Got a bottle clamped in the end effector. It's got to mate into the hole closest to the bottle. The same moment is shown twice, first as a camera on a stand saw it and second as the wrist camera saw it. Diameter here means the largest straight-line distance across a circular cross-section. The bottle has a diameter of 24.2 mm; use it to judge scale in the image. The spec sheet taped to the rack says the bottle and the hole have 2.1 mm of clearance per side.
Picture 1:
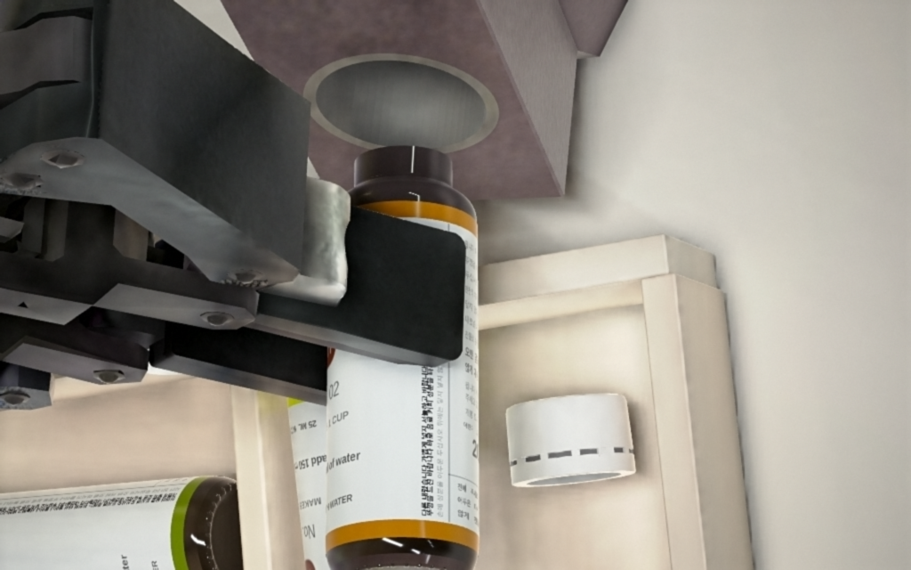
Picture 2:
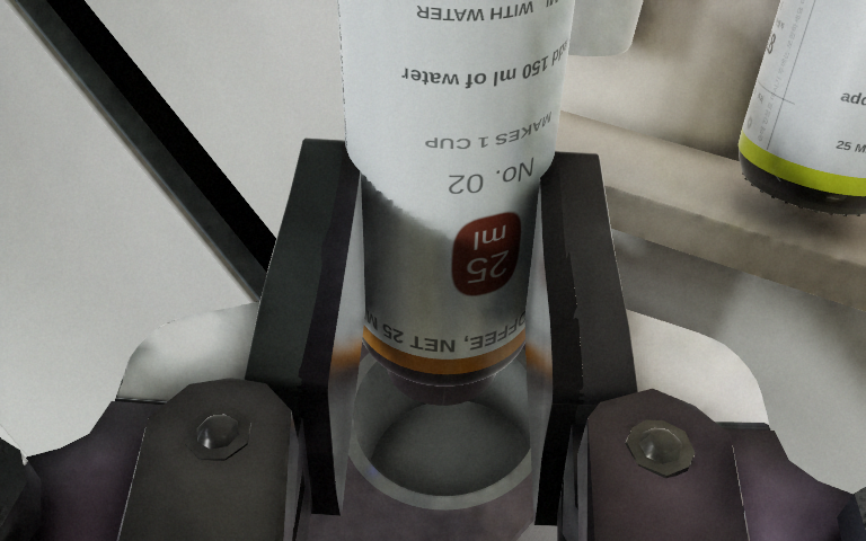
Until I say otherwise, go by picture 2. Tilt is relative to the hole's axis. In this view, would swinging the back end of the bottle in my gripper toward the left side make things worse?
No
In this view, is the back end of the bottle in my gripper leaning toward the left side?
No
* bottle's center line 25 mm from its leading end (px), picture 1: (402, 308)
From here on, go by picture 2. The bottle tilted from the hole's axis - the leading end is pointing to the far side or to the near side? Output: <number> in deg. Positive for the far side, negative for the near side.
-9
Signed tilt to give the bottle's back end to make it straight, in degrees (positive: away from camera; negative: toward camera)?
-9°
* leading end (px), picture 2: (441, 362)
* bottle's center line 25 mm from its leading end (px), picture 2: (446, 227)
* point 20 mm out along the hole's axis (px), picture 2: (440, 333)
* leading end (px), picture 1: (403, 163)
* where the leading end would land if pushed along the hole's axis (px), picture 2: (444, 399)
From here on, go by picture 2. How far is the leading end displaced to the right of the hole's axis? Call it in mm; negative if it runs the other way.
-0.1
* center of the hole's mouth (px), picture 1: (400, 105)
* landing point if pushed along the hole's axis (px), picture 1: (409, 108)
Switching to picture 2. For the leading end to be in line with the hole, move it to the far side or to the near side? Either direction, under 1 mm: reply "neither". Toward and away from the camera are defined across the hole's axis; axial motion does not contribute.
near side
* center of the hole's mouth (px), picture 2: (445, 408)
